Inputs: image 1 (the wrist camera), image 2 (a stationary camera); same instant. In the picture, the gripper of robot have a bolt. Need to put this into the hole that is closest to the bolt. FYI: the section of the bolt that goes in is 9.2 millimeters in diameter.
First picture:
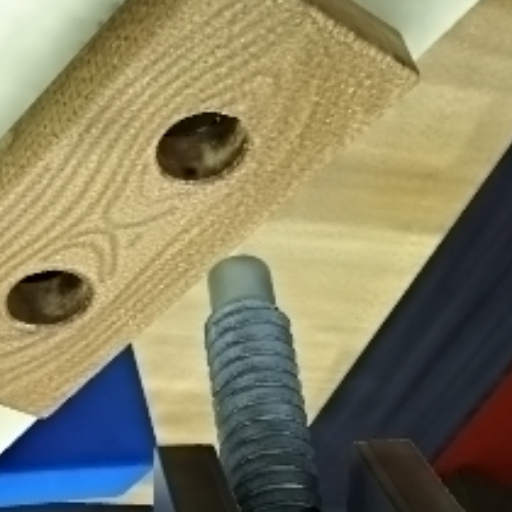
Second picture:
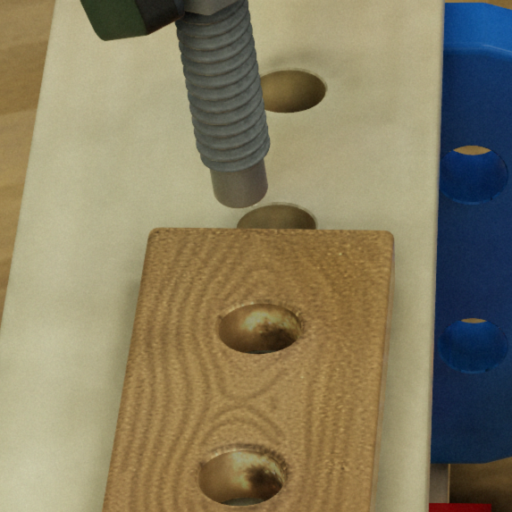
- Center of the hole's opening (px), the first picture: x=201, y=149
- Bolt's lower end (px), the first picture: x=238, y=273
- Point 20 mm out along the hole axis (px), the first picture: x=234, y=250
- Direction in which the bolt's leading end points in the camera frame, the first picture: [-0.06, -0.82, 0.57]
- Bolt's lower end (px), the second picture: x=241, y=191
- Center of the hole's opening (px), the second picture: x=259, y=326
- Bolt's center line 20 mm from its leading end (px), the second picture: x=224, y=92
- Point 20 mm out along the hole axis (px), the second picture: x=254, y=224
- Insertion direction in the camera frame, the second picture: [0.07, 0.77, 0.63]
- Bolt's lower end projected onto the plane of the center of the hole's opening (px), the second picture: x=248, y=323
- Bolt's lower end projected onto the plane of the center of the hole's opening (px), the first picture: x=195, y=141

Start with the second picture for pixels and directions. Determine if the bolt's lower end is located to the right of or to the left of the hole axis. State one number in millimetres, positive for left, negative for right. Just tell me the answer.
1.8

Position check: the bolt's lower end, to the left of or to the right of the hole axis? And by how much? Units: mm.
1.8 mm left

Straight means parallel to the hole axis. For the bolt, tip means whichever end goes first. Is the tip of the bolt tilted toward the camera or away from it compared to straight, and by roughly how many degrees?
Away from the camera, 5°

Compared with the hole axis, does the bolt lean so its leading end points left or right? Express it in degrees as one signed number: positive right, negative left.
5
